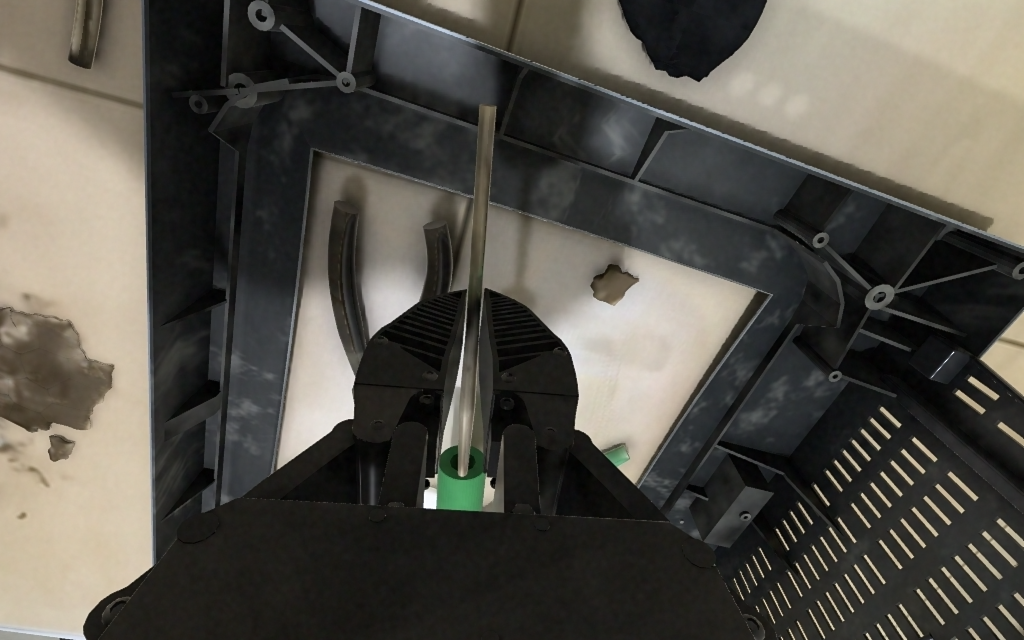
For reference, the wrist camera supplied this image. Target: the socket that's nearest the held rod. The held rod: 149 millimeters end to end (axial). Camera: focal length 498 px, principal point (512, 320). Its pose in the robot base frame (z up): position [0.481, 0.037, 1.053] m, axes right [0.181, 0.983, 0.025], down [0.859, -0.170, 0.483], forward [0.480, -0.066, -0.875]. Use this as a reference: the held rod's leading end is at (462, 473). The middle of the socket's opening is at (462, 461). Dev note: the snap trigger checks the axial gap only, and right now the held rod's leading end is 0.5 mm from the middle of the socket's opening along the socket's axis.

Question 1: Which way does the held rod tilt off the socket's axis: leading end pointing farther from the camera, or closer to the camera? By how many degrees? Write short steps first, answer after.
If it were straight, the held rod would be seen about 44° from end-on
It's seen about 44° from end-on
Its tail end leans 44 - 44 = 0°
Answer: 0 deg
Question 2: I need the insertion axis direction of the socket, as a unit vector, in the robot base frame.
[0.96, -0.28, 0.00]
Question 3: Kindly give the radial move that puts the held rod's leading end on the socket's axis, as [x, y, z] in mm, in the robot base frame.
[-0.1, -0.3, -7.3]
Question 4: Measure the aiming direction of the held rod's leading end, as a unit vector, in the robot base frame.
[0.96, -0.28, 0.00]
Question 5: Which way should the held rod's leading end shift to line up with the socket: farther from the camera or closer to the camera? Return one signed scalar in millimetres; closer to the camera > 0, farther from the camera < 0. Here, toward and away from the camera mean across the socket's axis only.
-7.3
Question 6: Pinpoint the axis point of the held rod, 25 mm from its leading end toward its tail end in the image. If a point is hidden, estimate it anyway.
(465, 429)
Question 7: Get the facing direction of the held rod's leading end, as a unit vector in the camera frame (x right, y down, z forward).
[-0.10, 0.87, 0.48]
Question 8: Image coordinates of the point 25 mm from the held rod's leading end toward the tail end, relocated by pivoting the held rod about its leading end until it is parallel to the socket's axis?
(465, 429)
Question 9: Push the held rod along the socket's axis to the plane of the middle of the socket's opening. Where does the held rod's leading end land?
(462, 474)
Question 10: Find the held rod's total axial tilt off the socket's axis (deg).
0
